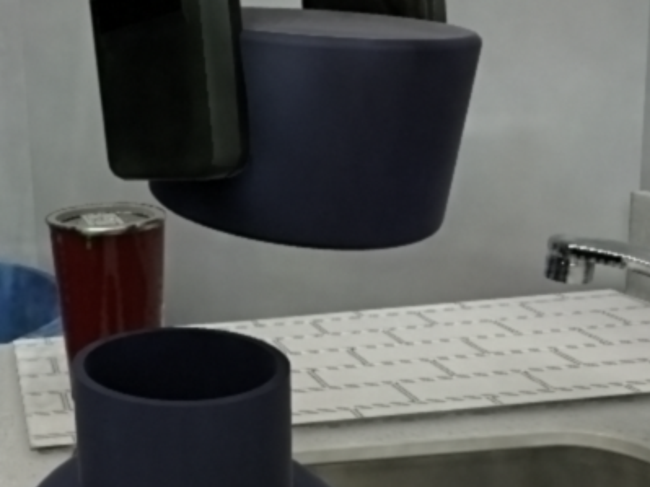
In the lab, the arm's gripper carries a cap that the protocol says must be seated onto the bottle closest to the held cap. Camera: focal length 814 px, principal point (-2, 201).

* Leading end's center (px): (287, 201)
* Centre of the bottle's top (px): (177, 361)
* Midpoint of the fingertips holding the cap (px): (287, 168)
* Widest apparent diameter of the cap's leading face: 295 px
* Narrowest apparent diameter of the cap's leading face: 82 px
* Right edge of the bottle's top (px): (291, 364)
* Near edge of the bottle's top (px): (171, 406)
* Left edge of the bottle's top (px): (72, 359)
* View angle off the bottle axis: 69 degrees
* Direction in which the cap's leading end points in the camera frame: [-0.03, 0.95, 0.32]
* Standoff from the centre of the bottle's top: 28.5 mm
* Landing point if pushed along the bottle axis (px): (290, 376)
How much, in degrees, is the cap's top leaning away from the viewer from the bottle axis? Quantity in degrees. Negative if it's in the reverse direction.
-7
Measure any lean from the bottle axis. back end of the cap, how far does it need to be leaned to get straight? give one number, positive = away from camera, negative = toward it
+7°
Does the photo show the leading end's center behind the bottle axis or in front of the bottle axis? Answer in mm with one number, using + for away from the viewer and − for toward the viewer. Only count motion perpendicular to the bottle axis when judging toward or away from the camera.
-5.3
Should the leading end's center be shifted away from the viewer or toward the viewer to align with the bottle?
Away
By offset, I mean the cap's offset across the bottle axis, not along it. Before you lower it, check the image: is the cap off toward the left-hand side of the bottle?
No
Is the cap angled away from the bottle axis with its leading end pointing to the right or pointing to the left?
Left
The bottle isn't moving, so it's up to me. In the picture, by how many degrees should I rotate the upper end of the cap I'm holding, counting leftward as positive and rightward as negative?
8°
